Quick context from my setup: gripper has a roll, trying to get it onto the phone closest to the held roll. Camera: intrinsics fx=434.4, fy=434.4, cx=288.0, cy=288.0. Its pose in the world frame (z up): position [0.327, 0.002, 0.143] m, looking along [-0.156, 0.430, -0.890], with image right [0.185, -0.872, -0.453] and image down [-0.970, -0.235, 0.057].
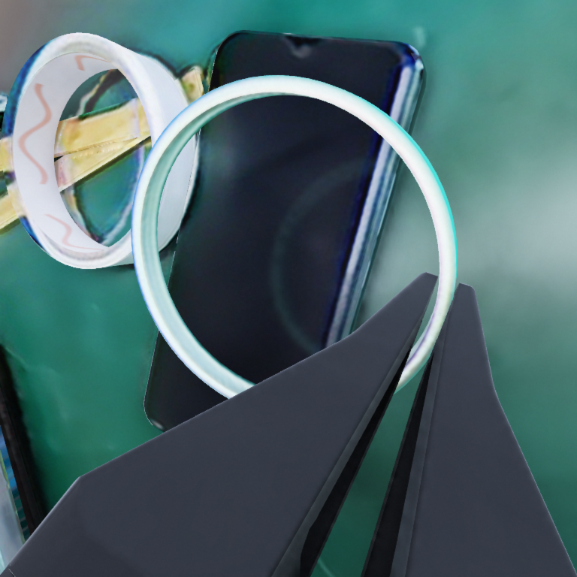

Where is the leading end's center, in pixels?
(281, 260)

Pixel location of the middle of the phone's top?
(254, 268)

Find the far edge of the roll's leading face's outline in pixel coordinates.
(152, 265)

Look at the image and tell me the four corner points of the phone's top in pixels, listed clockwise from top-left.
(218, 27), (429, 42), (291, 513), (138, 420)

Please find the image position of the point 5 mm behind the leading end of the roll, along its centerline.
(273, 265)

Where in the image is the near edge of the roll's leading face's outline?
(457, 253)

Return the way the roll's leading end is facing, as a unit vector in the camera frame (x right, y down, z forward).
[0.38, -0.29, 0.88]

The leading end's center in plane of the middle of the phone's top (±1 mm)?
no

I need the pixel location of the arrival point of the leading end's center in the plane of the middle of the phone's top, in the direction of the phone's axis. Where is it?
(330, 260)

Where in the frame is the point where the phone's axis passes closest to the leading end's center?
(192, 270)

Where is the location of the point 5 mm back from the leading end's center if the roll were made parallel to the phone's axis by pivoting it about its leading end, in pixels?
(271, 260)

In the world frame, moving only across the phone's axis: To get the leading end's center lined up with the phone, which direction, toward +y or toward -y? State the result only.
+y

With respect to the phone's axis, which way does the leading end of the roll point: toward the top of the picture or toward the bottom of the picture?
up

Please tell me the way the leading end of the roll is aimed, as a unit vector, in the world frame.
[0.22, 0.11, -0.97]

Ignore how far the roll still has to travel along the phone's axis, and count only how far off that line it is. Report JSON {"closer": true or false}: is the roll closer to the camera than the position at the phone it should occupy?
{"closer": true}

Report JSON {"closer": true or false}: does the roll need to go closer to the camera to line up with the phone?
{"closer": false}

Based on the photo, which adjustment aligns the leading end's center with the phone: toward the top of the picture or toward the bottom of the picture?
down

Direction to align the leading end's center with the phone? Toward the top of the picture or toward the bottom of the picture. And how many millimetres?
2.3 mm down

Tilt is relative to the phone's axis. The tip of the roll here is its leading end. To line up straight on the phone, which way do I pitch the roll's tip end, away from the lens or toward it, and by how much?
Toward the lens, 3.5°

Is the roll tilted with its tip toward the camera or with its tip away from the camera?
It's tilted 3.5° with its tip away from the camera.
